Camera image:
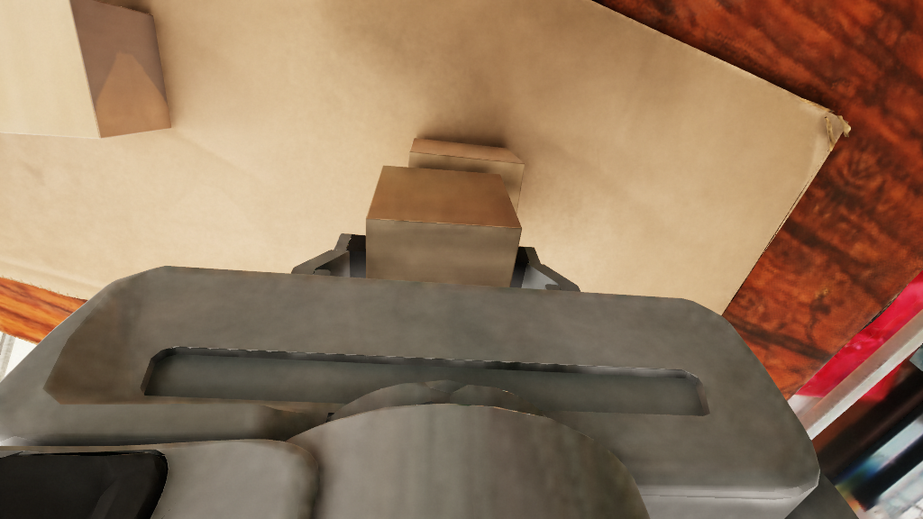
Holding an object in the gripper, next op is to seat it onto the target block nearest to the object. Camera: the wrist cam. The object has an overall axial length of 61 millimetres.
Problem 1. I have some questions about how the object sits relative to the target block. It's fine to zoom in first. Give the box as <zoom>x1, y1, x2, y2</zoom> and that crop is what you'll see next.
<zoom>320, 60, 620, 360</zoom>
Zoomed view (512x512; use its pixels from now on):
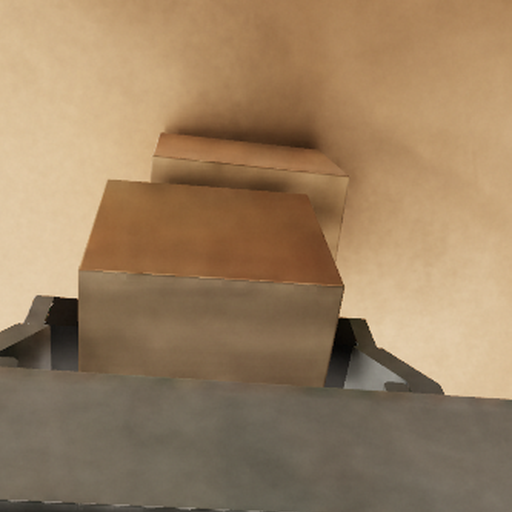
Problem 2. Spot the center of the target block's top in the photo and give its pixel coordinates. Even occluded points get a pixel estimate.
(241, 259)
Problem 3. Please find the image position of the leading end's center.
(200, 277)
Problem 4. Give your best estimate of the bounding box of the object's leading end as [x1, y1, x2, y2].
[103, 176, 308, 364]
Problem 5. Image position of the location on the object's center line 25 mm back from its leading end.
(201, 317)
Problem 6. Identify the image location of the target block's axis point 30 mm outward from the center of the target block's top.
(248, 288)
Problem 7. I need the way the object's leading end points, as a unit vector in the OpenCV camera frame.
[-0.06, -0.51, 0.86]
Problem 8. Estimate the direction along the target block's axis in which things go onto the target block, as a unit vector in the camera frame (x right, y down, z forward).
[-0.06, -0.37, 0.93]
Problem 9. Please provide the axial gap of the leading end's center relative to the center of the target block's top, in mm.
5.5
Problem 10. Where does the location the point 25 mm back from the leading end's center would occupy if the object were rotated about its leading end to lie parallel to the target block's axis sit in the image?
(201, 303)
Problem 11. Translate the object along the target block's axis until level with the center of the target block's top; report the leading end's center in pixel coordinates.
(200, 272)
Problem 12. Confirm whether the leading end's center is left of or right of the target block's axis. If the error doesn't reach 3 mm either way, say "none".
Left
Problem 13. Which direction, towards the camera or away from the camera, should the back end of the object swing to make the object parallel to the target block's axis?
Towards
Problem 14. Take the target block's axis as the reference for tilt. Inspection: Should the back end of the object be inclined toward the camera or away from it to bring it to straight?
The back end should be inclined 9° toward the camera.
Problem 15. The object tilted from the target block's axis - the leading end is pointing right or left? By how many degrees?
1° right
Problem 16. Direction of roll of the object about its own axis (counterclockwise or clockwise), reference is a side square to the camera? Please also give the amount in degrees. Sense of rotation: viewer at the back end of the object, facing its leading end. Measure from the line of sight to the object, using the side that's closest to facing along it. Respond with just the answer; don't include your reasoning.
6° clockwise
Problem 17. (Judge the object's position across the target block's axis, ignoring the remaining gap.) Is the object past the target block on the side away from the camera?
Yes
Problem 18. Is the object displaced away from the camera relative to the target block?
Yes
